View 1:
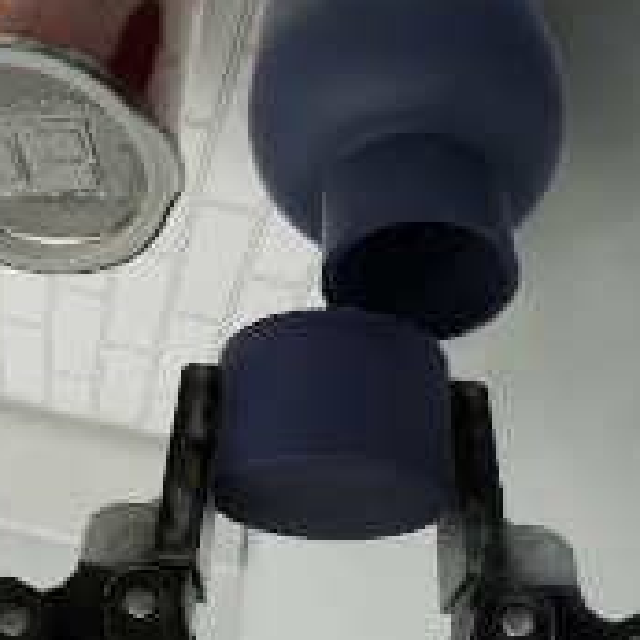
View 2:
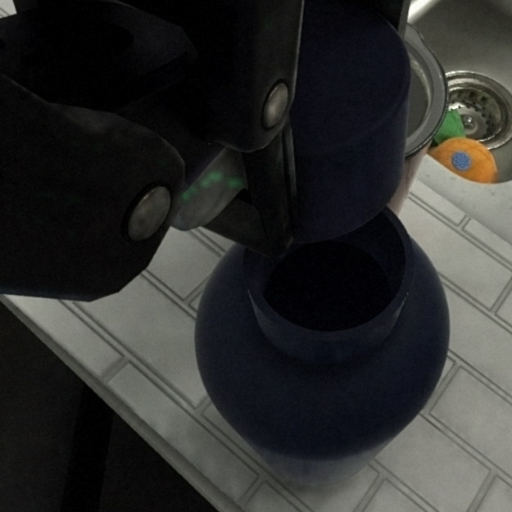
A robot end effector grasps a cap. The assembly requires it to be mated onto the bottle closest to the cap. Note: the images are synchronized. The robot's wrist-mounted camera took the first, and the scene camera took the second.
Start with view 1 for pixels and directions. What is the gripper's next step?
Swing the cap's tail end 5.8° to the near side, pivoting on its leading end. Move the cap 16 mm right and 12 mm to the near side. Then guide it straight on.
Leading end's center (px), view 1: (334, 367)
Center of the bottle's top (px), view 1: (420, 284)
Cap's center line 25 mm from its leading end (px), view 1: (329, 494)
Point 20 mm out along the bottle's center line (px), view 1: (426, 375)
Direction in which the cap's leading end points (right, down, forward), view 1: [0.01, -0.75, 0.66]
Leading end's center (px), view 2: (306, 158)
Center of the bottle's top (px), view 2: (331, 257)
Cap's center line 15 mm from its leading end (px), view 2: (297, 110)
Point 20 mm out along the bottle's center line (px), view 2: (333, 213)
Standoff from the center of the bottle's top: 10 mm
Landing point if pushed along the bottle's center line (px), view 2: (306, 182)
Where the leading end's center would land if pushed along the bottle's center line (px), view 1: (335, 325)
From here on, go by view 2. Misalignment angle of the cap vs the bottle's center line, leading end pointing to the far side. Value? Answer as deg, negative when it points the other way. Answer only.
-3.2
